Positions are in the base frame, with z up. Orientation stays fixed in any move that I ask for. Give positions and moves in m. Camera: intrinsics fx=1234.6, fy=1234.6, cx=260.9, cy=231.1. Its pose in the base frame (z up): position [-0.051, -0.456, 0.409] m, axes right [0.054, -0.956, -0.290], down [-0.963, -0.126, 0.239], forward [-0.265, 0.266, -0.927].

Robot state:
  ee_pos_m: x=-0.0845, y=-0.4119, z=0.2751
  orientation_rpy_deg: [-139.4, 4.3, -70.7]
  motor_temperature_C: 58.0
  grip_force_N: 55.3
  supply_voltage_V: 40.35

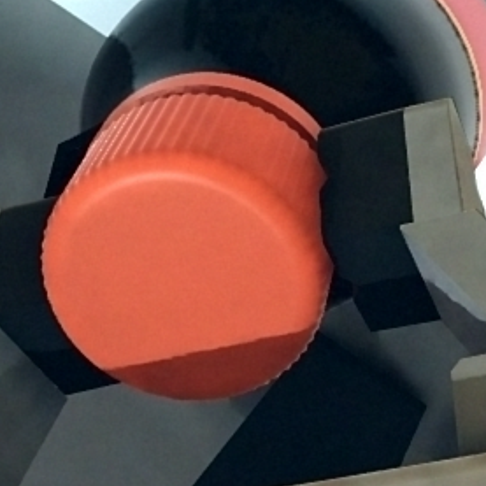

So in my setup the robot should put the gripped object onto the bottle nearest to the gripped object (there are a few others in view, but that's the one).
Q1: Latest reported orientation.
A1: [-139.4, 4.3, -70.7]

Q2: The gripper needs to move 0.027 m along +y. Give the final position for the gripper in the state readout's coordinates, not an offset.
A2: x=-0.0845, y=-0.3849, z=0.2751

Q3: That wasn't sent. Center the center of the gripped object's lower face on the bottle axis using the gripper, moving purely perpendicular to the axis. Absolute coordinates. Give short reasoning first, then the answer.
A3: Now at x=-0.0845, y=-0.4119, z=0.2751
Move by x=-0.0050, y=0.0124, z=0.0000
x: -0.0845 - 0.0050 = -0.0895
y: -0.4119 + 0.0124 = -0.3995
z: 0.2751 + 0.0000 = 0.2751
Answer: x=-0.0895, y=-0.3995, z=0.2751
